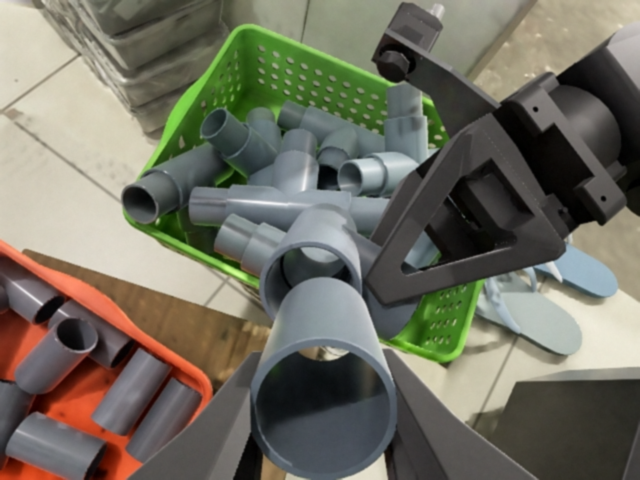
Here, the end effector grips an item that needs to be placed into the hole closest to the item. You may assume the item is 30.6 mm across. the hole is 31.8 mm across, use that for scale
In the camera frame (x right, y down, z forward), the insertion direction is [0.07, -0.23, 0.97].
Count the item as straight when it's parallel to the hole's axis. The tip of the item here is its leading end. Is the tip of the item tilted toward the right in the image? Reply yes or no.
no
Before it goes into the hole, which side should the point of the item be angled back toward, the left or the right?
It should be angled back toward the right.
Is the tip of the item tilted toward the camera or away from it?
away
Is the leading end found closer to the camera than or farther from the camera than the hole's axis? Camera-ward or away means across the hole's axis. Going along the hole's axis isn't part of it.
Farther
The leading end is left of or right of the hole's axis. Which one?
Right
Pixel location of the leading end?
(323, 322)
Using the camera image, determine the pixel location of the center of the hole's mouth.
(309, 290)
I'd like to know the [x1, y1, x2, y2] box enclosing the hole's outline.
[265, 247, 354, 332]
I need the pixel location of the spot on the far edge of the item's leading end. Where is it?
(314, 365)
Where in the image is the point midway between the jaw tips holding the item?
(321, 368)
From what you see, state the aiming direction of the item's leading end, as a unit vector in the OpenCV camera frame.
[0.01, -0.12, 0.99]
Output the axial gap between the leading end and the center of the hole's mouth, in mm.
14
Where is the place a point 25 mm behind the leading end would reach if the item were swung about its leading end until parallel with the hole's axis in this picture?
(317, 359)
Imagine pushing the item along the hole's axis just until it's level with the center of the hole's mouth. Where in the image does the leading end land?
(325, 305)
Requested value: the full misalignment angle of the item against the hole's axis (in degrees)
7
